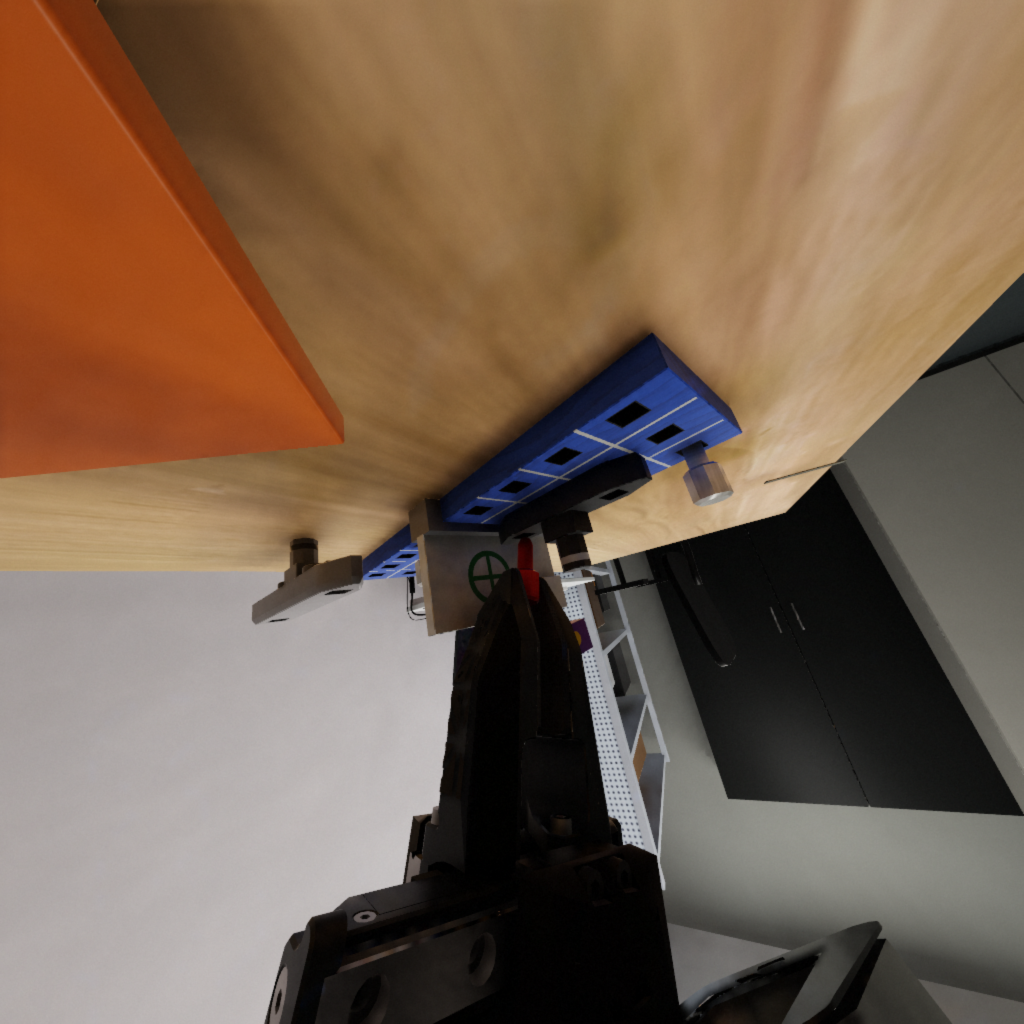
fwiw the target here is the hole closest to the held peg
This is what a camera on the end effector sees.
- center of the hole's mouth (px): (523, 535)
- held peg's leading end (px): (525, 539)
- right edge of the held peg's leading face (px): (531, 538)
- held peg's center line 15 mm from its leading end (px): (525, 572)
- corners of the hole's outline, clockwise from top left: (511, 538), (523, 532), (536, 533), (523, 538)
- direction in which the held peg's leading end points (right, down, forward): [0.03, -0.84, 0.54]
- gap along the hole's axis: 1.6 mm
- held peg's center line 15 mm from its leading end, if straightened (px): (533, 574)

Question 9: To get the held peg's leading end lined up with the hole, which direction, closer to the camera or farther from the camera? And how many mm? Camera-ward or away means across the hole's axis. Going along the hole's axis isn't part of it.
0.4 mm farther

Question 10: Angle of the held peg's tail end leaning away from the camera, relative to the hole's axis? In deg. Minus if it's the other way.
-15.8
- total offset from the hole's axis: 0.6 mm
